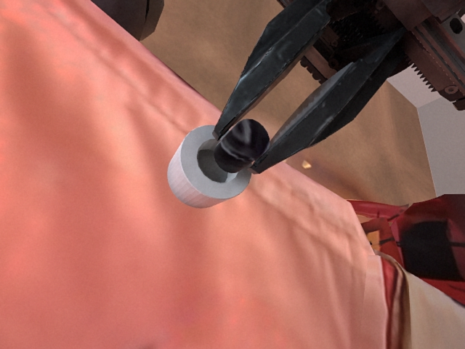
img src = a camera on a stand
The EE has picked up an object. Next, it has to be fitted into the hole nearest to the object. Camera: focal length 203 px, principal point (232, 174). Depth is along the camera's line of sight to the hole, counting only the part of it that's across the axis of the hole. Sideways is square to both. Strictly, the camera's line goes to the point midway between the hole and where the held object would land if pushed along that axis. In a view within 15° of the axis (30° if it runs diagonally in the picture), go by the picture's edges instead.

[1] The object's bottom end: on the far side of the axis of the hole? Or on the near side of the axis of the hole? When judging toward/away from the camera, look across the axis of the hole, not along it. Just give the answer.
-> far side
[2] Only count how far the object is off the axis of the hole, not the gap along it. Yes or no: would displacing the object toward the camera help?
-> Yes
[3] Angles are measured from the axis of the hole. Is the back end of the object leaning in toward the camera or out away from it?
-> away
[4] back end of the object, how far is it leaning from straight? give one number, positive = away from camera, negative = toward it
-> +3°
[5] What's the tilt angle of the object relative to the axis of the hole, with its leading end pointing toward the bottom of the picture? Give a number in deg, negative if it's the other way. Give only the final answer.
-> +1
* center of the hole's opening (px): (219, 160)
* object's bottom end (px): (229, 156)
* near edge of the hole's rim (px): (202, 173)
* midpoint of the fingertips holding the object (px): (233, 155)
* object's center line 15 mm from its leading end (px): (249, 140)
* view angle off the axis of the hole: 33°
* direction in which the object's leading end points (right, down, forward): [-0.48, 0.34, 0.81]
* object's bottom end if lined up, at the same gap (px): (224, 155)
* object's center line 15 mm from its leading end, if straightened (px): (248, 141)
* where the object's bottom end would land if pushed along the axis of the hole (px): (224, 161)
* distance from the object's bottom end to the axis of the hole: 2.3 mm
